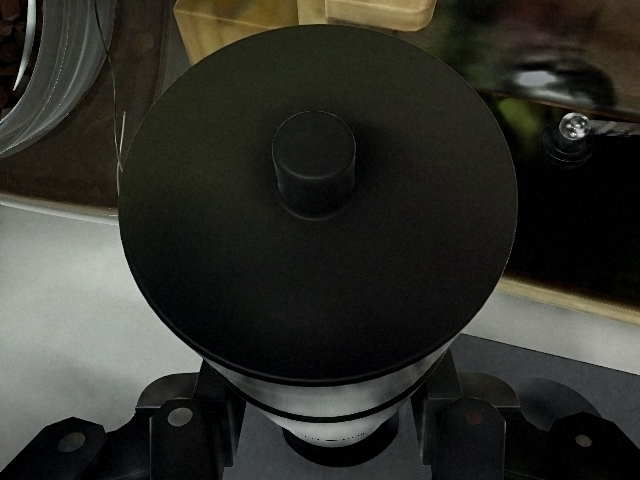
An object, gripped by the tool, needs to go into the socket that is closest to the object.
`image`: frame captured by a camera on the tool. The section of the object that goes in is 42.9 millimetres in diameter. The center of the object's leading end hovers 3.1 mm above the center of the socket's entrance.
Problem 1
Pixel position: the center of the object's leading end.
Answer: x=331, y=380

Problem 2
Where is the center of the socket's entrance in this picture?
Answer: x=338, y=395

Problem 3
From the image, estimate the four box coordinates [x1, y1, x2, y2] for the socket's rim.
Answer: [270, 330, 406, 467]

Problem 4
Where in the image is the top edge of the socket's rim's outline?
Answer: x=337, y=330

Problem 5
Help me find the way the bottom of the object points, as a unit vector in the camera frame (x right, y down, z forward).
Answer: [0.03, 0.36, 0.93]

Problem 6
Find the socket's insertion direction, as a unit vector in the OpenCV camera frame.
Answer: [0.04, 0.45, 0.89]

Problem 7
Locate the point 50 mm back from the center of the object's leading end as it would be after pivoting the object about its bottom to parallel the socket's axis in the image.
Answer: x=327, y=334

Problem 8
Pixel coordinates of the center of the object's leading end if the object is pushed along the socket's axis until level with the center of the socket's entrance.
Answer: x=332, y=383

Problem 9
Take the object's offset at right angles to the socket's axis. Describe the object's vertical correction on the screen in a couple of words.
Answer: Move it down

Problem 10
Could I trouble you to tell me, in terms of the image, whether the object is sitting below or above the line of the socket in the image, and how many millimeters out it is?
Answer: Above, 4.2 mm

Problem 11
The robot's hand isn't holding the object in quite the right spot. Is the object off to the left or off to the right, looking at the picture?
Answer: It's off to the left.

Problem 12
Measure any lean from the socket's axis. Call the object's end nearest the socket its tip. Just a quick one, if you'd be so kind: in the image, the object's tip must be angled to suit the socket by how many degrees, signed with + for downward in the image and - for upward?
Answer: +6°

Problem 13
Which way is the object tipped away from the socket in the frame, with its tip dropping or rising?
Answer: rising

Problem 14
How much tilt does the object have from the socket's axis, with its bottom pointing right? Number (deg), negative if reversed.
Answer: -1

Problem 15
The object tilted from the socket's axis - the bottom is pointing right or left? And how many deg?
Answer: left, 1°
